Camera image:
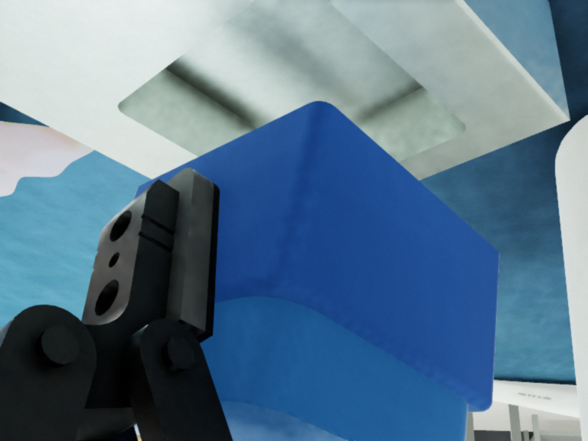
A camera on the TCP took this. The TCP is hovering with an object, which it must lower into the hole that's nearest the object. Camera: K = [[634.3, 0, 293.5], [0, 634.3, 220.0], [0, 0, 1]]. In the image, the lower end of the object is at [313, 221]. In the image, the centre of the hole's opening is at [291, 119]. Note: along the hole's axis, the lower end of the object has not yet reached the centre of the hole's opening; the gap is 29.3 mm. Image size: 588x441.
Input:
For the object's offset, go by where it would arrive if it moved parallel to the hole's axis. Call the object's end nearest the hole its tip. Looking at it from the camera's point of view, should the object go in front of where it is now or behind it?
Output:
front
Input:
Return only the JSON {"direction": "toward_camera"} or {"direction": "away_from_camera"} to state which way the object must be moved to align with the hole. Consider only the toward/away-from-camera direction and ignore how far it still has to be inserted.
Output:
{"direction": "toward_camera"}
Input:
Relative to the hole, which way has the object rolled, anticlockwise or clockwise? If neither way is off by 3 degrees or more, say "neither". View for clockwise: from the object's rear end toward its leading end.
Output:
neither
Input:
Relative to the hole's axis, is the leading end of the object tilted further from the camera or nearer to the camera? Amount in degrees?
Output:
Further, 0.6 degrees
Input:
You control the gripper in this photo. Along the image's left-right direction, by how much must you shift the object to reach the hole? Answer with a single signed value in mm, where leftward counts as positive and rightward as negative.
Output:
+7.6 mm
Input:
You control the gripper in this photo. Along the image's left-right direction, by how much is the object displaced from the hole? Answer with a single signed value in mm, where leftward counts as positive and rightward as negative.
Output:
-7.6 mm
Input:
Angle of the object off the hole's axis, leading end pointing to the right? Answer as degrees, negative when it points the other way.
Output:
7.8
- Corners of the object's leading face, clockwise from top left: [132, 188], [323, 94], [505, 255], [308, 295]
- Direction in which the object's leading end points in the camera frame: [0.20, -0.85, 0.49]
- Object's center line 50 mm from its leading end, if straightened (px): [301, 434]
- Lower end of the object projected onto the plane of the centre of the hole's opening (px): [319, 124]
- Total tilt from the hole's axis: 7.8 degrees
